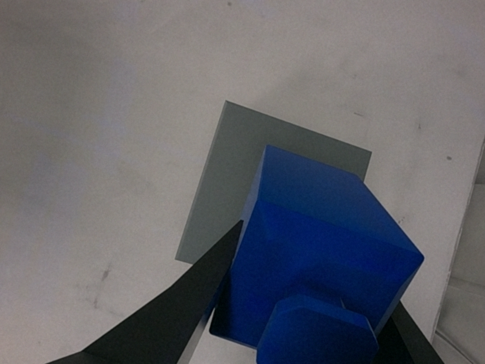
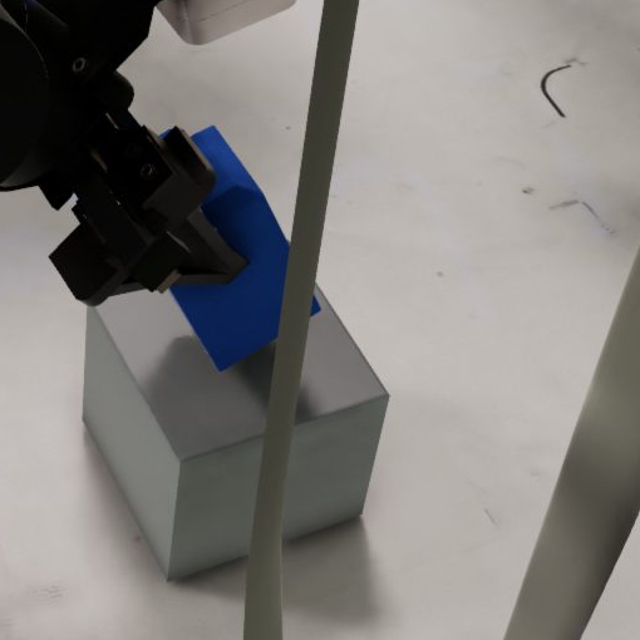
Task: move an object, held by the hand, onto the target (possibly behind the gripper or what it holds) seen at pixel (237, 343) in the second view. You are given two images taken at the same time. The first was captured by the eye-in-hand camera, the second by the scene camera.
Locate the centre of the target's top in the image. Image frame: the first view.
[278, 202]
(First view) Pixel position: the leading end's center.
[294, 202]
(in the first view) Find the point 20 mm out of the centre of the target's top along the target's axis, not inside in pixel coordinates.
[289, 204]
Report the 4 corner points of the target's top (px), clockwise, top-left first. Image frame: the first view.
[225, 98], [373, 151], [330, 303], [173, 260]
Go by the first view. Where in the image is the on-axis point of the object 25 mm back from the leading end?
[297, 225]
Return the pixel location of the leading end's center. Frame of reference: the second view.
[247, 305]
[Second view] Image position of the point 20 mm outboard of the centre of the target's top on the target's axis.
[241, 310]
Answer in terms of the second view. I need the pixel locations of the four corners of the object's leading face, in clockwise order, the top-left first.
[174, 301], [273, 240], [322, 310], [219, 373]
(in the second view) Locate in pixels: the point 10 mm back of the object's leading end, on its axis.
[238, 290]
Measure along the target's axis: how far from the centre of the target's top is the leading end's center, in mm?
23 mm
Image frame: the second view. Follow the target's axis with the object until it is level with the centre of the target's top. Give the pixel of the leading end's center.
[241, 345]
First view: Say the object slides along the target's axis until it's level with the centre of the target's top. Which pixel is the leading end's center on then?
[281, 201]
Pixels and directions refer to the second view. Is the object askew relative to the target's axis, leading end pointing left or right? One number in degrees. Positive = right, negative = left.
24
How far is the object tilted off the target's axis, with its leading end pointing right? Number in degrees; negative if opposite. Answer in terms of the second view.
24
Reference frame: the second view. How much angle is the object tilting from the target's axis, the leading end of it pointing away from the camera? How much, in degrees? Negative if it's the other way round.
6
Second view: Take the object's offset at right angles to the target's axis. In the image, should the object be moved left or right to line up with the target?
Left
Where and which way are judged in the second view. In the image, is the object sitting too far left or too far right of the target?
Right
